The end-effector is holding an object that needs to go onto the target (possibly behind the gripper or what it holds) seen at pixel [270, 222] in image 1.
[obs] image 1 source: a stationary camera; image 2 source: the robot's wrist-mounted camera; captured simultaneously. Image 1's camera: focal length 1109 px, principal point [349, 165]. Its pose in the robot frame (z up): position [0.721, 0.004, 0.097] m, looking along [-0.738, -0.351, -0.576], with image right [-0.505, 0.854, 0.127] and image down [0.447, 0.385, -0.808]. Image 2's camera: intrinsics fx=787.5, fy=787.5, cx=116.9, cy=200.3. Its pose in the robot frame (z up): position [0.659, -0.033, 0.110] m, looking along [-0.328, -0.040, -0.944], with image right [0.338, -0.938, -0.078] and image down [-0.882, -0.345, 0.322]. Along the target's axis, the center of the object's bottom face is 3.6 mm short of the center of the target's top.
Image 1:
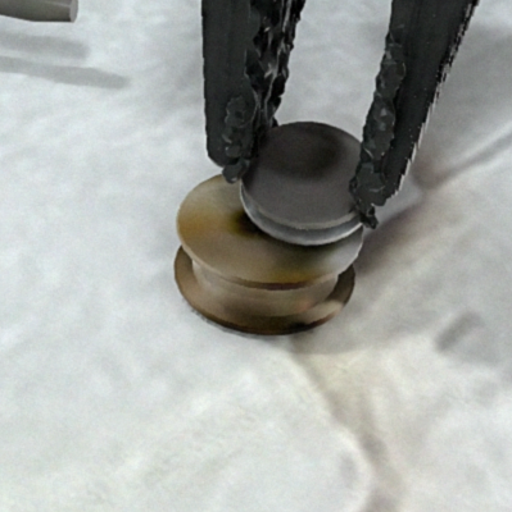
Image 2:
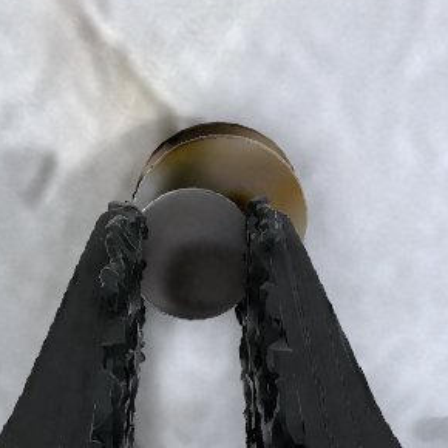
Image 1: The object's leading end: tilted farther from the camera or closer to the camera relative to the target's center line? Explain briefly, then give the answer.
Leading end at [307, 191]
10 mm back along its center line: [311, 139]
If it were straight, that would be at [316, 126]
The difference has a component of 11.3 px closer to the camera
At about 4.6 px/mm, that's 11.3 / 4.6 = 2.5 mm
Its rear end leans asin(2.5 / 10) = 14° that way, so its leading end points farther from the camera
So: Farther
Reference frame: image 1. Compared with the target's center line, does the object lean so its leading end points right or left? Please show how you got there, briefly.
Leading end at [307, 191]
10 mm back along its center line: [311, 139]
If it were straight, that would be at [316, 126]
The difference has a component of 3.1 px left
At about 8.3 px/mm, that's 3.1 / 8.3 = 0.4 mm
Its rear end leans asin(0.4 / 10) = 2° that way, so its leading end points right
So: Right
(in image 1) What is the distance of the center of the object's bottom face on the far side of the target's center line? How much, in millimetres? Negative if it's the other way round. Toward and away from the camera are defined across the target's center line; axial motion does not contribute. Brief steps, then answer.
Image 1: leading end at [307, 191], target at [270, 222]
Image 2: leading end at [191, 251], target at [219, 220]
Let g be the gap along the axis, d the offset away from image 1's camera, and s the offset to the right in image 1
s ≈ 4.1 mm
In image 1 it looks 4.3 mm out along the axis: 0.78 g + 0.62 d - 0.01 s = 4.3
In image 2 it looks 3.6 mm out along the axis: 0.35 g + 0.94 d = 3.6
Solving: g = 3.6 mm, d = 2.5 mm
So: +2.5
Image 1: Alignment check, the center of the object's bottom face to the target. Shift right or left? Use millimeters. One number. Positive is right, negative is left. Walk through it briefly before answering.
Leading end at [307, 191], target at [270, 222]
Gap along the axis ≈ 3.6 mm
Pushed straight on, it lands at [304, 213]
Its miss has a component of 32.5 px right
Scale that way ≈ 7.86 px/mm
Offset = 32.5 / 7.86 = 4.1 mm
So: -4.1
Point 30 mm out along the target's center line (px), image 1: [294, 12]
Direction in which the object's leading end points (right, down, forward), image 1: [-0.08, 0.65, 0.76]
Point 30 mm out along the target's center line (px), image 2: [232, 325]
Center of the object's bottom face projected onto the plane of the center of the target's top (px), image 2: [191, 241]
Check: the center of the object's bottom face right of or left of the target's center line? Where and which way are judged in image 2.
Left
